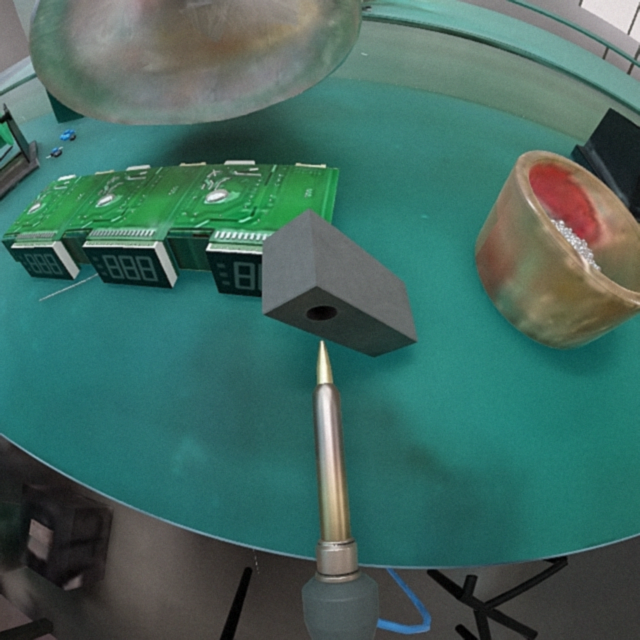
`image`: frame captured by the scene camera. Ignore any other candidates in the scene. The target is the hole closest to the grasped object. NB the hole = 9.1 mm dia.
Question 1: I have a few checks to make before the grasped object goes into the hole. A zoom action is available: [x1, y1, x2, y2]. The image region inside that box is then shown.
[240, 290, 390, 440]
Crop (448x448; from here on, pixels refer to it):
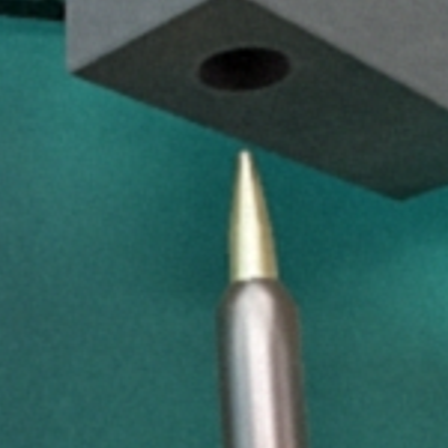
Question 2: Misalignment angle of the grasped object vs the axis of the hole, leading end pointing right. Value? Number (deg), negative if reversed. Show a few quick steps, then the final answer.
Leading end at [244, 149]
20 mm back along its center line: [258, 350]
If it were straight, that would be at [263, 350]
The difference has a component of 4.4 px left
At about 10.97 px/mm, that's 4.4 / 10.97 = 0.4 mm
Its tail end leans asin(0.4 / 20) = 1° that way, so its leading end points right
Answer: 1
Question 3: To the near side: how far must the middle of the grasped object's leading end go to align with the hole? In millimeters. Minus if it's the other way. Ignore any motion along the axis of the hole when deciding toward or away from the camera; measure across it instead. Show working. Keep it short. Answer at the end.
Leading end at [244, 149], hole at [244, 70]
Gap along the axis ≈ 6.2 mm
Pushed straight in, it lands at [239, 93]
Its miss has a component of 22.2 px to the far side
Scale that way ≈ 4.54 px/mm
Offset = 22.2 / 4.54 = 4.9 mm
Answer: 4.9
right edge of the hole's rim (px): [291, 65]
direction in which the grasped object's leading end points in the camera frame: [-0.06, -0.89, 0.45]
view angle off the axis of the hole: 63°
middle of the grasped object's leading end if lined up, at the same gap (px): [250, 129]
